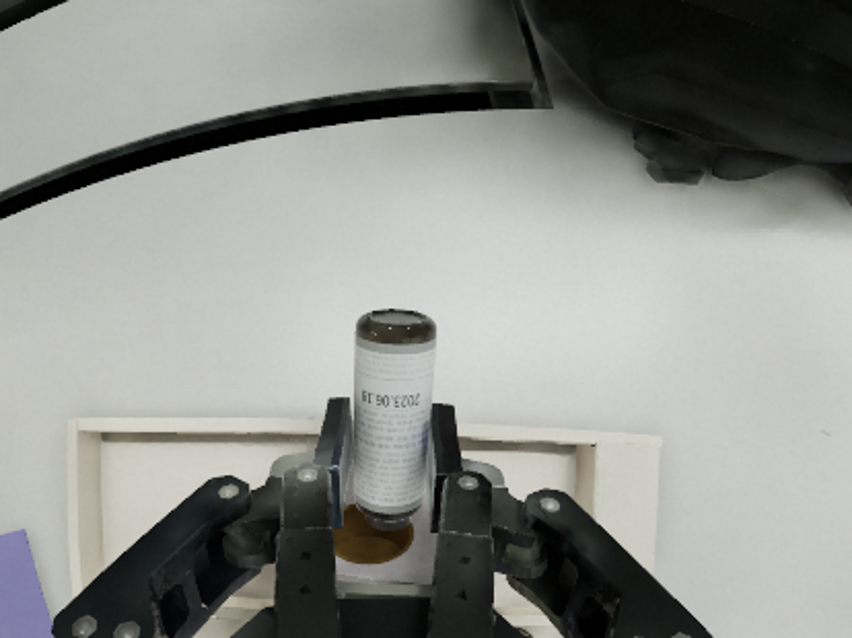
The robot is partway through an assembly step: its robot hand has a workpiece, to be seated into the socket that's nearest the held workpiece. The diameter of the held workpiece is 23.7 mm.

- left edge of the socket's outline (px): (326, 530)
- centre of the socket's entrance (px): (368, 531)
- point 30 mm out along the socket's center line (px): (368, 460)
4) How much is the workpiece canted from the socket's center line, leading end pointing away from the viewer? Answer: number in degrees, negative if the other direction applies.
-6
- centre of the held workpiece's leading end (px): (388, 516)
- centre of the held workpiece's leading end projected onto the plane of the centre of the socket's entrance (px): (387, 532)
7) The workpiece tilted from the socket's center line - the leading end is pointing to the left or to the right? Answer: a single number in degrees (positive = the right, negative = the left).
0
